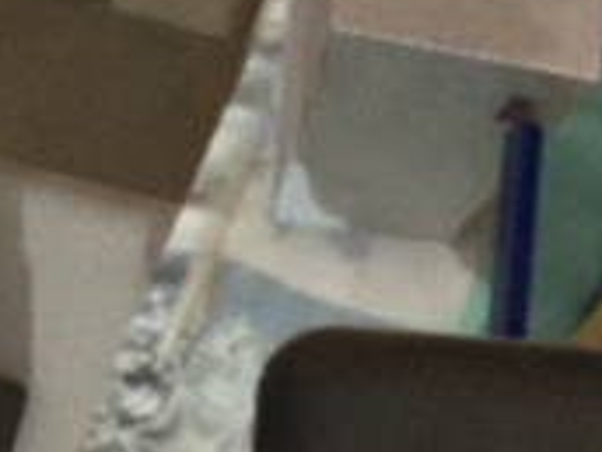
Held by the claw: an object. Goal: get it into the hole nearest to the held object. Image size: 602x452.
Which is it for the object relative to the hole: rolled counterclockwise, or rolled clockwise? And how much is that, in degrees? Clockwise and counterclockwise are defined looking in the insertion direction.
Unclear from this view: probably between 14.0 deg clockwise and 16.0 deg counterclockwise. I'd look again from closer, or from another side.
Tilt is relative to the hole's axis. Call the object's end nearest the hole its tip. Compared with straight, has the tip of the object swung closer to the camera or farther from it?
closer
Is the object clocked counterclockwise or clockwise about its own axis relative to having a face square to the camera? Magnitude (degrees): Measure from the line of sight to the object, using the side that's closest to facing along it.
Hard to tell from this view: somewhere between 35.0 deg clockwise and 4.0 deg clockwise. I'd look again from closer, or from another side.
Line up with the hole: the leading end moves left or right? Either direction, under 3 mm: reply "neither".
neither
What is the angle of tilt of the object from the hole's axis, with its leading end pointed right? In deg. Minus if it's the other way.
0.9
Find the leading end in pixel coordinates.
(523, 127)
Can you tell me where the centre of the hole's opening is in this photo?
(522, 111)
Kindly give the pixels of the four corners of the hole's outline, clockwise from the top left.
(512, 94), (554, 102), (532, 127), (492, 120)
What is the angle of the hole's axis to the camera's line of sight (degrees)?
68.0 deg
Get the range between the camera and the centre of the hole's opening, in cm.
19.1 cm
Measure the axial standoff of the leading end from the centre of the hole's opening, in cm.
0.19 cm
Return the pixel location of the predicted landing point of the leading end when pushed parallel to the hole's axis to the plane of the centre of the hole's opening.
(524, 116)
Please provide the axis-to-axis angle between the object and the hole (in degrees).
8.3 deg
